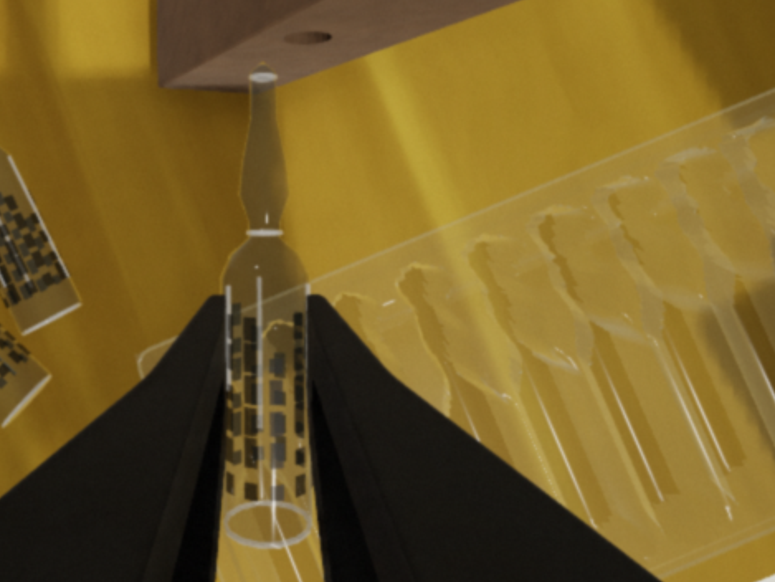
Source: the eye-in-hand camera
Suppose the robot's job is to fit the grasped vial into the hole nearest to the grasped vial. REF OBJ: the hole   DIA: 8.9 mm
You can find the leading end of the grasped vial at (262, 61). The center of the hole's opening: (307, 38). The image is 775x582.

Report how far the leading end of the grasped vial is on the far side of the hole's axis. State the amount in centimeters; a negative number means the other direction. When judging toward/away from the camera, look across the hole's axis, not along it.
0.5

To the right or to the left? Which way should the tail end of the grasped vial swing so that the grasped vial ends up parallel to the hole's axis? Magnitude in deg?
right, 1°

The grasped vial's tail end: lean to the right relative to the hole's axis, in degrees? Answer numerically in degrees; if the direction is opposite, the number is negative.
-1

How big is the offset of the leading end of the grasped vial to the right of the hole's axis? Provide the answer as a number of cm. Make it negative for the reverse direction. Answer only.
-0.8
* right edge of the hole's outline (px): (331, 37)
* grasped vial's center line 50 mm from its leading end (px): (265, 331)
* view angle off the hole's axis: 75°
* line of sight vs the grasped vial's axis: 77°

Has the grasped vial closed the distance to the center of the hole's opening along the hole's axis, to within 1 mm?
no
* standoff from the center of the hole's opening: 0.3 cm
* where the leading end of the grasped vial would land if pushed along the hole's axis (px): (262, 46)
